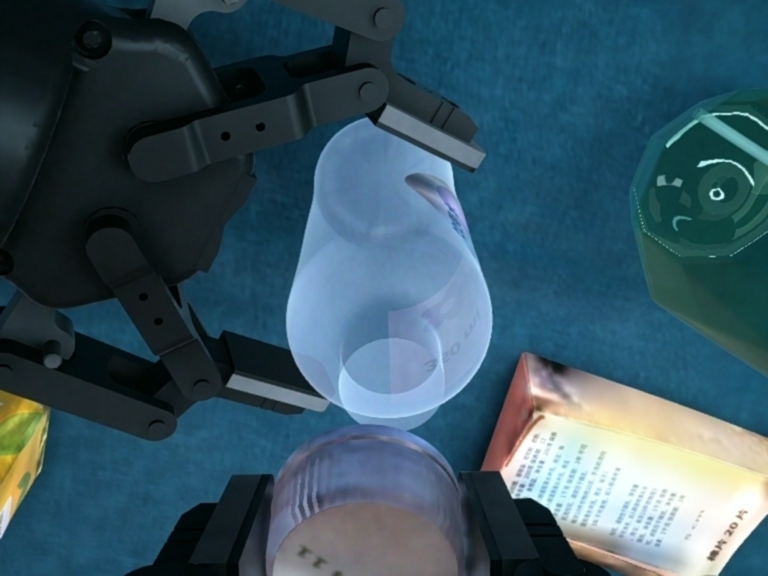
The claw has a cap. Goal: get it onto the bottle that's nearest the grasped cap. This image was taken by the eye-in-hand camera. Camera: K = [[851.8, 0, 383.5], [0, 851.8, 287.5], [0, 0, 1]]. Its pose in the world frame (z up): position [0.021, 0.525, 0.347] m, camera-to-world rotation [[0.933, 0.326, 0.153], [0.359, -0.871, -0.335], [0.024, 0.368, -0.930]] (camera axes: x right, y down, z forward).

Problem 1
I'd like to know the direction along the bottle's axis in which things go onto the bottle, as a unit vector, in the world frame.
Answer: [0.00, 0.00, -1.00]
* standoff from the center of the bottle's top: 51.5 mm
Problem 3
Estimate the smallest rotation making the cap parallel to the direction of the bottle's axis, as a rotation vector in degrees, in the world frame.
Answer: [-4, -1, 0]
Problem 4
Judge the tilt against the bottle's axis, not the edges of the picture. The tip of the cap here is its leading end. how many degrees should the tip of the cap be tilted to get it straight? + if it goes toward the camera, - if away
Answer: -4°
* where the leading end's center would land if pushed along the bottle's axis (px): [365, 368]
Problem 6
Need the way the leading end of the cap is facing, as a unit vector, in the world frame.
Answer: [-0.02, 0.07, -1.00]
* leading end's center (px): [366, 501]
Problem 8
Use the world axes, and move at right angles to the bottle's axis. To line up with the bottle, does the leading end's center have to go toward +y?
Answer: no
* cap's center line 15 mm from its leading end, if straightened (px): [366, 557]
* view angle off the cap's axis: 40°
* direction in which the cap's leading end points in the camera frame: [-0.02, -0.43, 0.90]
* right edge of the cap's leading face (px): [459, 497]
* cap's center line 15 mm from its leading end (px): [366, 562]
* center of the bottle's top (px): [391, 386]
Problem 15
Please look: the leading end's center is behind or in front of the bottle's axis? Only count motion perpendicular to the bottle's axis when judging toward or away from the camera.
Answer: in front
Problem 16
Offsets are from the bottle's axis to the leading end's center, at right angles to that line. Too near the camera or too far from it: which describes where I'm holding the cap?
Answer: Too near the camera.
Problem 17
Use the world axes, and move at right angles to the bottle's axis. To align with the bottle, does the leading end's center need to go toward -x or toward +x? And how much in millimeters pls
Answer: +x, 7.6 mm
